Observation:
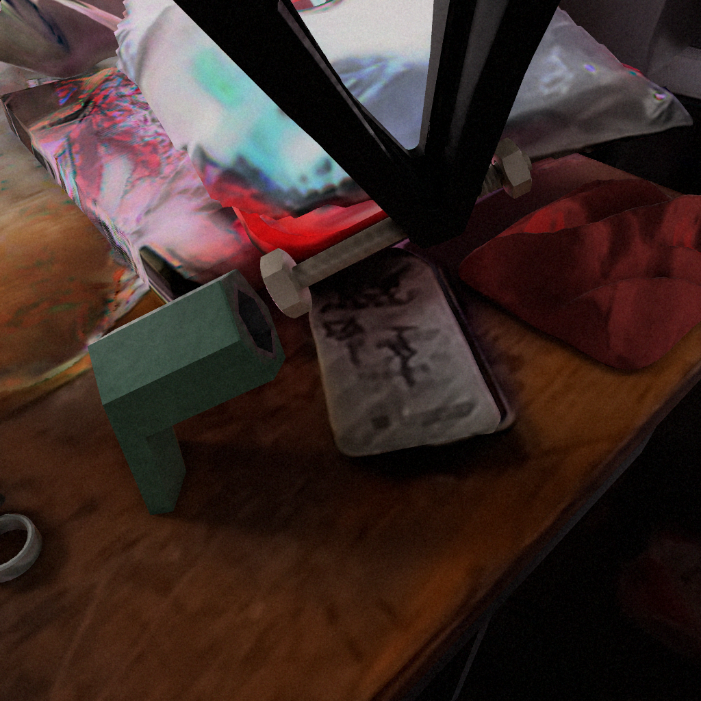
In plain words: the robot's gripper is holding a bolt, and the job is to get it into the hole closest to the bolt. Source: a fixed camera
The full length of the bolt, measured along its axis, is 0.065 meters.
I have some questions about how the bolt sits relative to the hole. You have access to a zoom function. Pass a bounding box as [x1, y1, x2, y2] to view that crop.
[160, 110, 480, 430]
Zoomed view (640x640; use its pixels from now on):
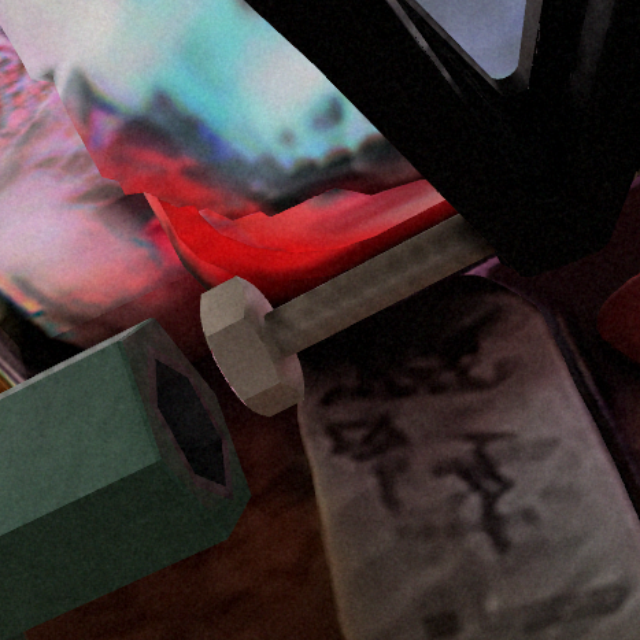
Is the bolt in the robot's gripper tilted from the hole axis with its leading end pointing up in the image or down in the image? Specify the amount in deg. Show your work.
Leading end at (230, 359)
30 mm back along its center line: (451, 245)
If it were straight, that would be at (453, 250)
The difference has a component of 5.5 px up in the image
At about 8.62 px/mm, that's 5.5 / 8.62 = 0.6 mm
Its tail end leans asin(0.6 / 30) = 1° that way, so its leading end points down in the image
=> down, 1°
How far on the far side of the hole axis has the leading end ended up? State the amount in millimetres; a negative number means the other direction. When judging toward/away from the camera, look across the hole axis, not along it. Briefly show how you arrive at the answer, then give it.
Leading end at (230, 359), hole at (191, 423)
Gap along the axis ≈ 8.9 mm
Pushed straight in, it lands at (168, 389)
Its miss has a component of 5.5 px towards the camera
Scale that way ≈ 2.54 px/mm
Offset = 5.5 / 2.54 = 2.2 mm
=> -2.2
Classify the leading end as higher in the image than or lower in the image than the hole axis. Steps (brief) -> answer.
Leading end at (230, 359), hole at (191, 423)
Gap along the axis ≈ 8.9 mm
Pushed straight in, it lands at (168, 389)
Its miss has a component of 40.8 px up in the image
Scale that way ≈ 8.09 px/mm
Offset = 40.8 / 8.09 = 5.0 mm
=> higher
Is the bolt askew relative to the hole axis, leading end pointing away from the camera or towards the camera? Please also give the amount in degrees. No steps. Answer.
towards, 1°
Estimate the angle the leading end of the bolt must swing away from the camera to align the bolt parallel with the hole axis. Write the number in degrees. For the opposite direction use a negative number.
+1
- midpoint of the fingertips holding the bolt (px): (543, 217)
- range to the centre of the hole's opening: 15.1 cm
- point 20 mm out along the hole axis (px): (332, 356)
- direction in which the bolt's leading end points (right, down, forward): [-0.89, 0.43, 0.18]
